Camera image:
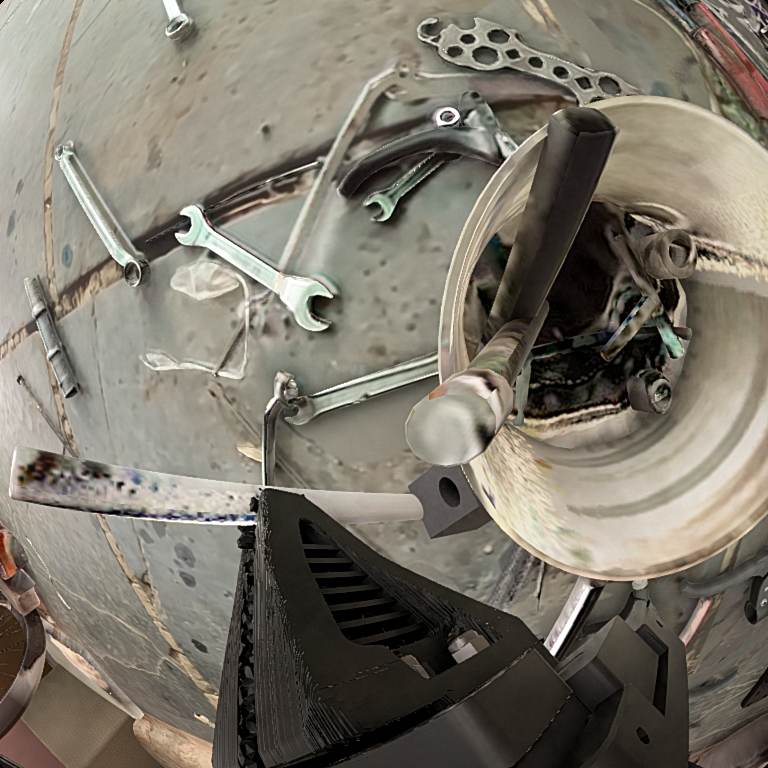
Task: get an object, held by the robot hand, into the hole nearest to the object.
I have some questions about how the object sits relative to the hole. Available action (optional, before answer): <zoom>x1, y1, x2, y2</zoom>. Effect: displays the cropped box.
<zoom>300, 420, 470, 590</zoom>
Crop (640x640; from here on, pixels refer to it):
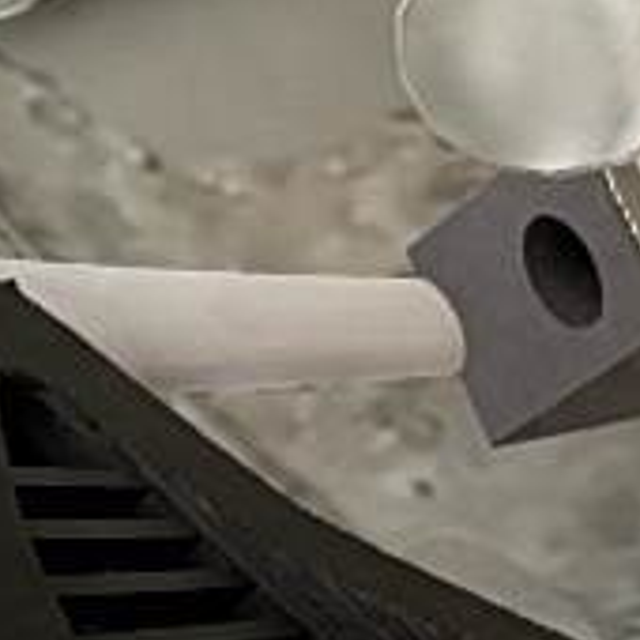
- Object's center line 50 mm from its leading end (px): [153, 329]

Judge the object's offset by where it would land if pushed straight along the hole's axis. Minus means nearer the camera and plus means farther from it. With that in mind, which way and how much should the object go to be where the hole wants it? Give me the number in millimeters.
-3.9 mm

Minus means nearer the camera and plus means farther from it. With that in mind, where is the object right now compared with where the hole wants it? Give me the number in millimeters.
+3.9 mm
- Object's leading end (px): [438, 325]
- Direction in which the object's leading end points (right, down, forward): [0.60, 0.25, 0.76]
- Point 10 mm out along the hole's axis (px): [513, 274]

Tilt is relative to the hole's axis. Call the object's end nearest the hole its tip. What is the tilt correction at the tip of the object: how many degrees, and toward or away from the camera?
10° toward the camera
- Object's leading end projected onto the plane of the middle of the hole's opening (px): [541, 316]
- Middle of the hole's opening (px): [562, 272]

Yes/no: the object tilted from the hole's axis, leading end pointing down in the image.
Yes

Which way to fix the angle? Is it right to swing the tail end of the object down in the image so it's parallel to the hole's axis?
Yes
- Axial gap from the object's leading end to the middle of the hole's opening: 20.4 mm
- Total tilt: 10°
